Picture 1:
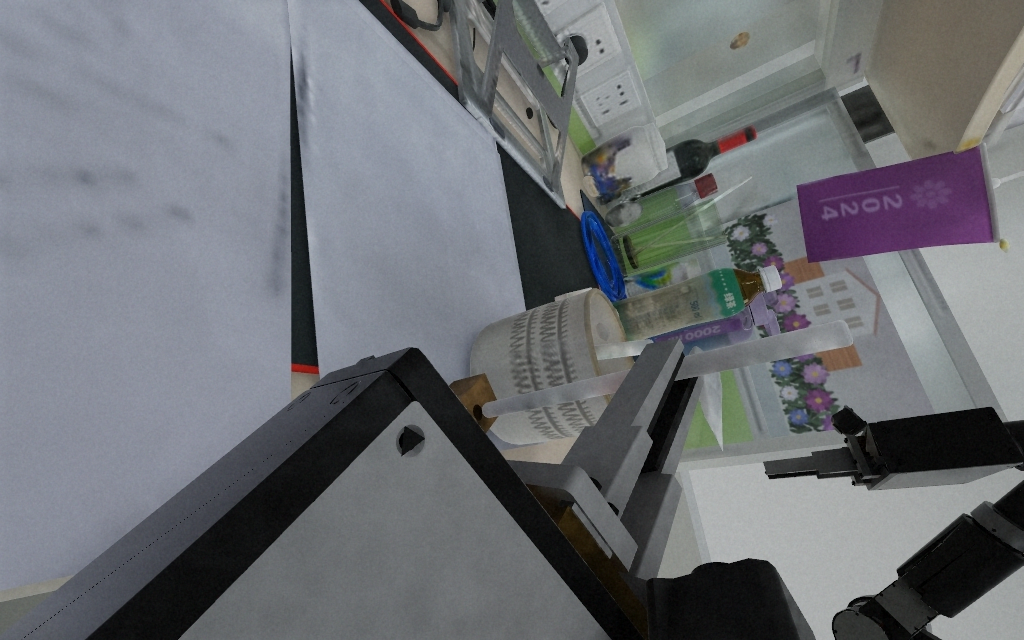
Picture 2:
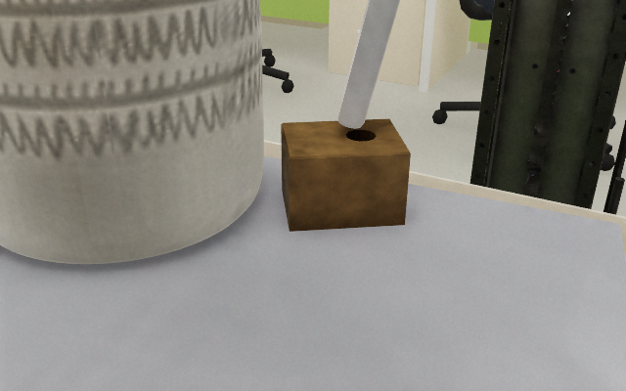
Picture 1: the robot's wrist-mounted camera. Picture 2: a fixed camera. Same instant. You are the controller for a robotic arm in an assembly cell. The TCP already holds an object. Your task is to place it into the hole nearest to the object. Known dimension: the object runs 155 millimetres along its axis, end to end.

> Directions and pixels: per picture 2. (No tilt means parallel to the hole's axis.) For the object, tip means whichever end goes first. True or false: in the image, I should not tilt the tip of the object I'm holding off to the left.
True
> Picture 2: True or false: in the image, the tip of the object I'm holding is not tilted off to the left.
False
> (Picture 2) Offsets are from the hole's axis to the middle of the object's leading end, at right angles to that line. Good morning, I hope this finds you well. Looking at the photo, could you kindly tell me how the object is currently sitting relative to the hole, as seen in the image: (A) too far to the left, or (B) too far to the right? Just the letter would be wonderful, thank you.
A
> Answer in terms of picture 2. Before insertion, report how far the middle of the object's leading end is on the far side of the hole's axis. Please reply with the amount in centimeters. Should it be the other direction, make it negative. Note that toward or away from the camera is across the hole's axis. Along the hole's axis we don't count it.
0.07
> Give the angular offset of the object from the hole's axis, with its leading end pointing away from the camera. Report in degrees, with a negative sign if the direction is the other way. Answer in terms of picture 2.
3
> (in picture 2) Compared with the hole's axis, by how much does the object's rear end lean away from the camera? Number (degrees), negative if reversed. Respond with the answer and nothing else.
-3
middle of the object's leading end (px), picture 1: (486, 410)
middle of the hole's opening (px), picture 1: (477, 412)
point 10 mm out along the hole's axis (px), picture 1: (493, 409)
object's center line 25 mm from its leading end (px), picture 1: (521, 403)
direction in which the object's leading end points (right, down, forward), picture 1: [-0.72, 0.29, 0.63]
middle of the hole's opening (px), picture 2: (360, 135)
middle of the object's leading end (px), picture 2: (349, 124)
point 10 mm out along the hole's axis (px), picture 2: (362, 102)
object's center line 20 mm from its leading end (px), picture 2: (367, 58)
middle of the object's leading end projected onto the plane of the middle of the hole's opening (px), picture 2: (349, 134)
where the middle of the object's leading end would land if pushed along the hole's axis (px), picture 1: (481, 411)
